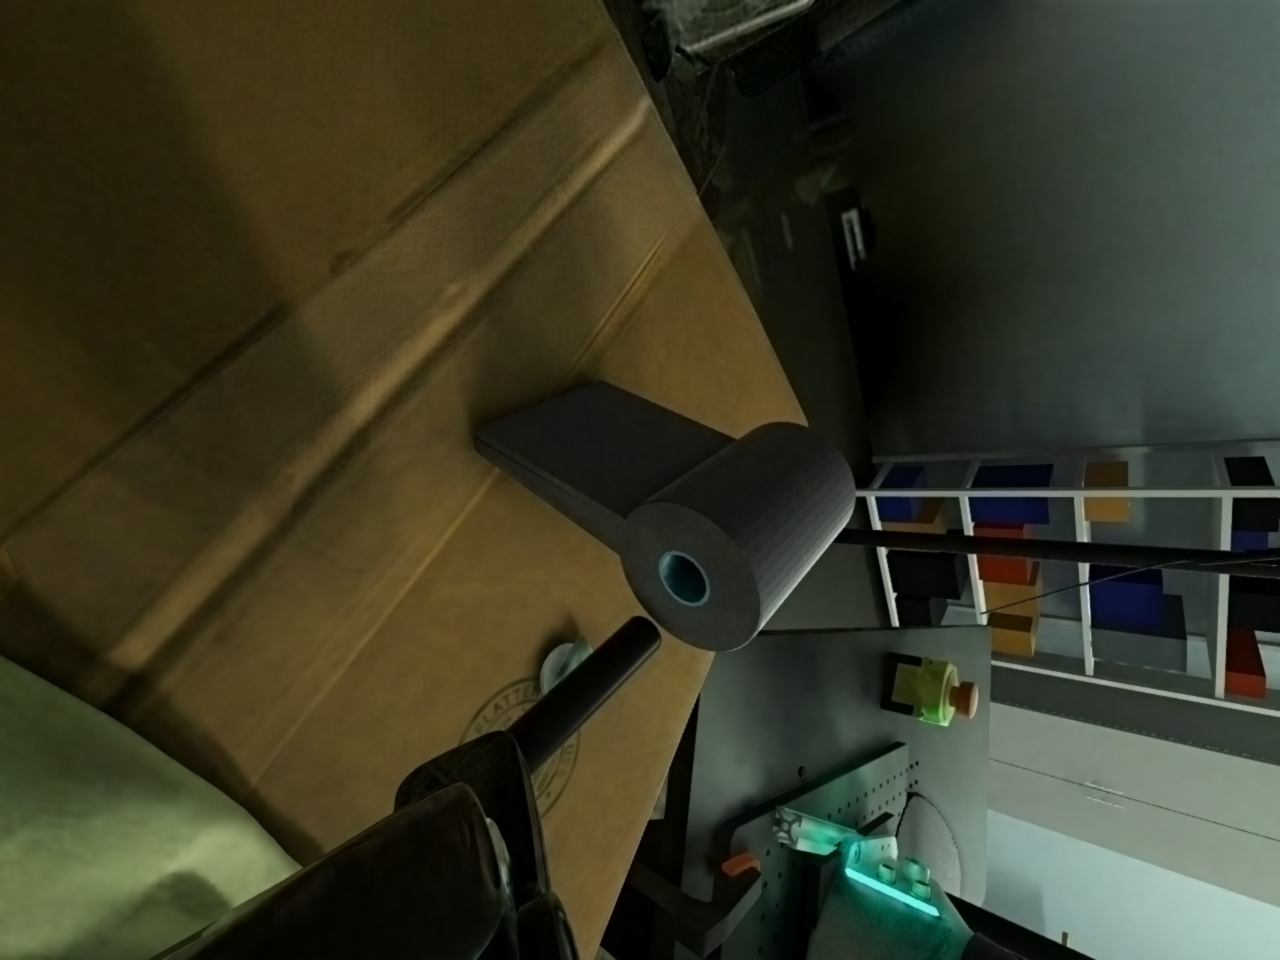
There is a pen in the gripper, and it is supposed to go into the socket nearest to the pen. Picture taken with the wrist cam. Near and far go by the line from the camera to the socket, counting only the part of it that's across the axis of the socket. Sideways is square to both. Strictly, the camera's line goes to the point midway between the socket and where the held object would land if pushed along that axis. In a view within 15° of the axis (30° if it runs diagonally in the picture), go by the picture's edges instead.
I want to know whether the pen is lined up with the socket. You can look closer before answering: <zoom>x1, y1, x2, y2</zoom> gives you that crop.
<zoom>520, 500, 790, 770</zoom>
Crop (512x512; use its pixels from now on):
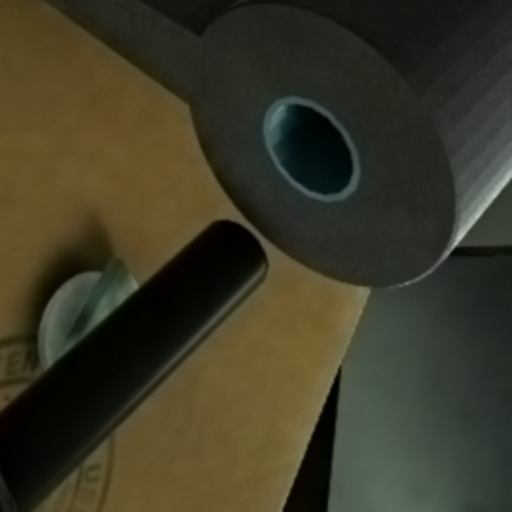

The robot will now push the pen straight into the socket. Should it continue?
Not yet. Swing the pen's tail end 3° to the near side, pivoting on its leading end. Move the pen 3.3 mm toward the top of the picture and 22.5 mm to the near side. Then guide it straight in.

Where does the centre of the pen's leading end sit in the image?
(243, 246)

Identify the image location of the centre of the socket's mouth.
(310, 149)

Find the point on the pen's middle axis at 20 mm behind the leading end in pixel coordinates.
(141, 343)

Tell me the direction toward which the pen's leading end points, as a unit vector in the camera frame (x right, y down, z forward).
[0.64, -0.42, 0.64]

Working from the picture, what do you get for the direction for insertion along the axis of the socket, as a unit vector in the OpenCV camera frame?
[0.62, -0.38, 0.68]

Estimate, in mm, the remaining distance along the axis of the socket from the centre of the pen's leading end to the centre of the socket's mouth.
1.1 mm

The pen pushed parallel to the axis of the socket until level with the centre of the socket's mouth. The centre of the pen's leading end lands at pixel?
(248, 241)

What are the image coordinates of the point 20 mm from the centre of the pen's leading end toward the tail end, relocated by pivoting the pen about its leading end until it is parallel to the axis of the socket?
(144, 339)
